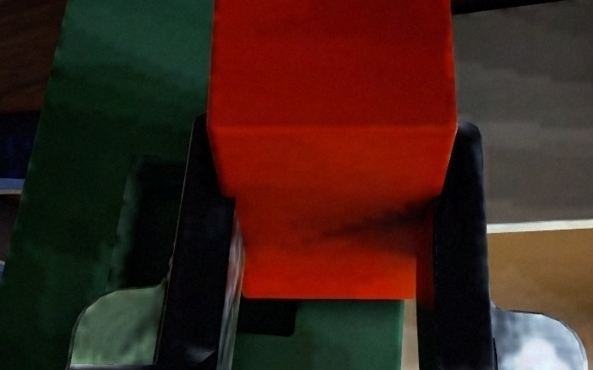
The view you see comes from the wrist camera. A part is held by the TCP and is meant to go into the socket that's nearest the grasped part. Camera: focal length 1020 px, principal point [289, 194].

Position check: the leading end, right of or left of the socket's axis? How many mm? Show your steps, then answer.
Leading end at [329, 222], socket at [208, 240]
Gap along the axis ≈ 9.0 mm
Pushed straight in, it lands at [329, 242]
Its miss has a component of 118.9 px right
Scale that way ≈ 5.52 px/mm
Offset = 118.9 / 5.52 = 21.5 mm
So: Right, 21.5 mm
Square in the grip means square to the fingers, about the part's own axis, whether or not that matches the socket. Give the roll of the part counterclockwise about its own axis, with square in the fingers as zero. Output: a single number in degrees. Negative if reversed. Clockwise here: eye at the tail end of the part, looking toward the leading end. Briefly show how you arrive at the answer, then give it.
Across its leading end, its midline runs from [245, 221] to [413, 222]
Square in the fingers, that would run from [245, 217] to [413, 226]
So it's rolled about 3° counterclockwise
So: 3
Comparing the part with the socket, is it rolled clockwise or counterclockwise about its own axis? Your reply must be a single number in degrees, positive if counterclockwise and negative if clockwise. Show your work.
Across its leading end, its midline runs from [245, 221] to [413, 222]
Matched to the socket, that would run from [246, 215] to [413, 228]
So it's rolled about 5° counterclockwise
So: 5
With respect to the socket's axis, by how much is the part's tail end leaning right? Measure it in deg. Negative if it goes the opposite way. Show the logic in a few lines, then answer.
Leading end at [329, 222]
50 mm back along its center line: [331, 67]
If it were straight, that would be at [329, 61]
The difference has a component of 1.5 px right
At about 7.77 px/mm, that's 1.5 / 7.77 = 0.2 mm
Its tail end leans asin(0.2 / 50) = 0° that way
So: 0
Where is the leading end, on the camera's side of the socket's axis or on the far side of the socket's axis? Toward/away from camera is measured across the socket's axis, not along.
Camera's side
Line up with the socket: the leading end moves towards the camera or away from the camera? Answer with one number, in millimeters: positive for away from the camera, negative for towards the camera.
3.7
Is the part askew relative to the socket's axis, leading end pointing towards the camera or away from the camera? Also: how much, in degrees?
Away, 1 degree
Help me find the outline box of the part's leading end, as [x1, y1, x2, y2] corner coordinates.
[242, 148, 416, 301]
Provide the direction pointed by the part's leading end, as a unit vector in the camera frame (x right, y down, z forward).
[0.03, 0.42, 0.91]
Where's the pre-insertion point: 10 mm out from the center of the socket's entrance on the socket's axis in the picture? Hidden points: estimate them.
[202, 217]
